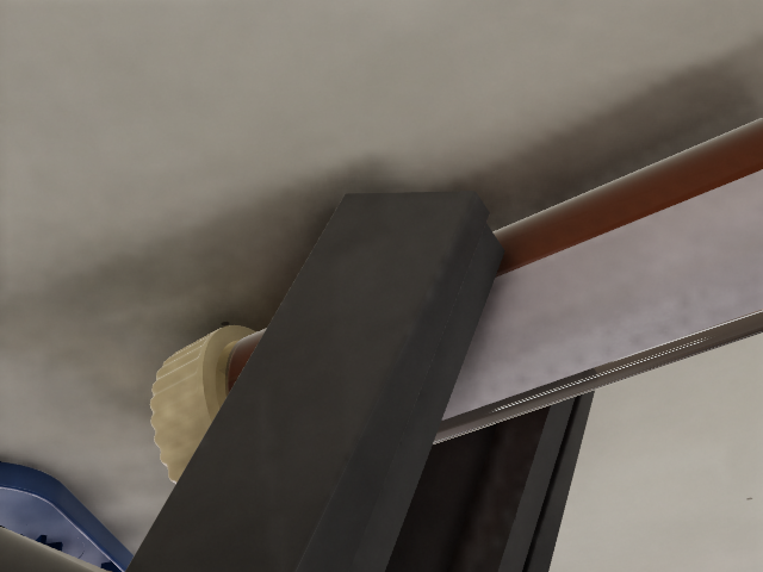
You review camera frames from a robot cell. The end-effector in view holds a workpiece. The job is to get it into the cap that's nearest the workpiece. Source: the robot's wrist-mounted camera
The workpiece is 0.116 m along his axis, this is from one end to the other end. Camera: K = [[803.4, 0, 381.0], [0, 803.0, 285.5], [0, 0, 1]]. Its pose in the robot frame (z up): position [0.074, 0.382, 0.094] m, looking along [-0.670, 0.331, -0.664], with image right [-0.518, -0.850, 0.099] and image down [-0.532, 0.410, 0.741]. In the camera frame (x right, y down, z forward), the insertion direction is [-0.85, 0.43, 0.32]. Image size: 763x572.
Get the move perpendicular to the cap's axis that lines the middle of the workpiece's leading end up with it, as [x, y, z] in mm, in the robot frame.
[-0.4, 0.0, -0.2]

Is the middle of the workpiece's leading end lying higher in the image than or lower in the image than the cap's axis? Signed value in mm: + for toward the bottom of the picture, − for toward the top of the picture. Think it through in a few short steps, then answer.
Leading end at (275, 411), cap at (269, 415)
Gap along the axis ≈ 1.6 mm
Pushed straight in, it lands at (267, 415)
Its miss has a component of 0.9 px toward the top of the picture
Scale that way ≈ 5.85 px/mm
Offset = 0.9 / 5.85 = 0.2 mm
So: -0.2

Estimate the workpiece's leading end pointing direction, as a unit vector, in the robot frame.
[0.03, 1.00, -0.04]

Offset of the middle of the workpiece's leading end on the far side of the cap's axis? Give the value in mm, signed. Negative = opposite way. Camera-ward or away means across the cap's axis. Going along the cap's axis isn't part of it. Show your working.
Leading end at (275, 411), cap at (269, 415)
Gap along the axis ≈ 1.6 mm
Pushed straight in, it lands at (267, 415)
Its miss has a component of 1.3 px to the near side
Scale that way ≈ 2.93 px/mm
Offset = 1.3 / 2.93 = 0.4 mm
So: -0.4

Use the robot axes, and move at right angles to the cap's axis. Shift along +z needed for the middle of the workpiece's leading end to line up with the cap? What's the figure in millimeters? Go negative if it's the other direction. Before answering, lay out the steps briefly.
Move toward the bottom of the picture ≈ 0.1 mm, along [-0.64, -0.02, 0.77]
Move to the far side ≈ 0.4 mm, along [-0.77, 0.01, -0.64]
z: 0.1 × 0.77 + 0.4 × -0.64 = -0.2 mm
So: -0.2

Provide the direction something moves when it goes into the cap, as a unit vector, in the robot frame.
[0.00, 1.00, 0.02]

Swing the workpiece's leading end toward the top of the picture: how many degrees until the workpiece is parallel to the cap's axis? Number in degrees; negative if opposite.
-4

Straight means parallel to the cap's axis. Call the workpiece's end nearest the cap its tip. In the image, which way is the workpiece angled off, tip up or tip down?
Tip up

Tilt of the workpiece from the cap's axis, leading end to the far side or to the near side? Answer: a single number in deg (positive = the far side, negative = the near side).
1

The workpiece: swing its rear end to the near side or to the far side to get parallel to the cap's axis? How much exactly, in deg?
1° to the far side
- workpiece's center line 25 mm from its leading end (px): (403, 363)
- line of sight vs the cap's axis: 61°
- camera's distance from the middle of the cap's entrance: 14.1 cm
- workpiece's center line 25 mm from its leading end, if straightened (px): (400, 352)
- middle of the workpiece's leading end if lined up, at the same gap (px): (276, 411)
